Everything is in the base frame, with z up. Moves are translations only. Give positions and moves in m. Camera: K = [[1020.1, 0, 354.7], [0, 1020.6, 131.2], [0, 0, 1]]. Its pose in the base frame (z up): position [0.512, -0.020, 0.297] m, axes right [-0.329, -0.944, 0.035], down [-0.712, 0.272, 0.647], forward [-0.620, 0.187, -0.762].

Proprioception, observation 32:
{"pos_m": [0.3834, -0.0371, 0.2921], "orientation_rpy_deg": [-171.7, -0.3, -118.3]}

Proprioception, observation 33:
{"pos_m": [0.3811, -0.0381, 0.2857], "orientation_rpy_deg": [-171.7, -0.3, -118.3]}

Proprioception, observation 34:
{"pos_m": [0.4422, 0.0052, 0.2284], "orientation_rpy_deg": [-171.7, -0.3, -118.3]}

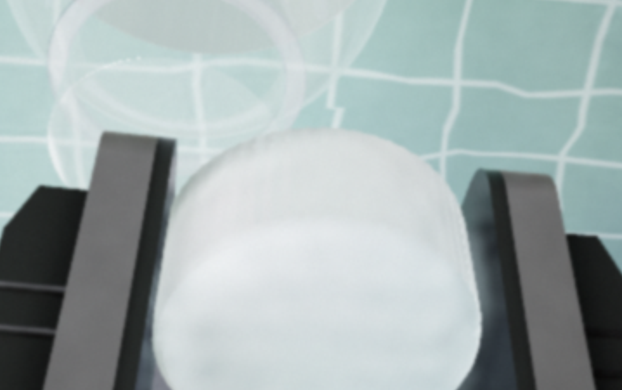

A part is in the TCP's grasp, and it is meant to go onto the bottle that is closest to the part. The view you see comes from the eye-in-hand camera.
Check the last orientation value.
[-171.7, -0.3, -118.3]
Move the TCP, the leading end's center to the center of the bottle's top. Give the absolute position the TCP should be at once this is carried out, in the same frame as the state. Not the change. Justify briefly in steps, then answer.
Now at [0.4422, 0.0052, 0.2284]
Move by [0.0056, 0.0155, -0.0148]
x: 0.4422 + 0.0056 = 0.4478
y: 0.0052 + 0.0155 = 0.0207
z: 0.2284 - 0.0148 = 0.2136
So: [0.4478, 0.0207, 0.2136]
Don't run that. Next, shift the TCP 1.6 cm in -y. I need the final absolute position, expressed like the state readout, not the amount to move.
[0.4422, -0.0108, 0.2284]
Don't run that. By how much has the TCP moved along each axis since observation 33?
[0.0611, 0.0433, -0.0573]
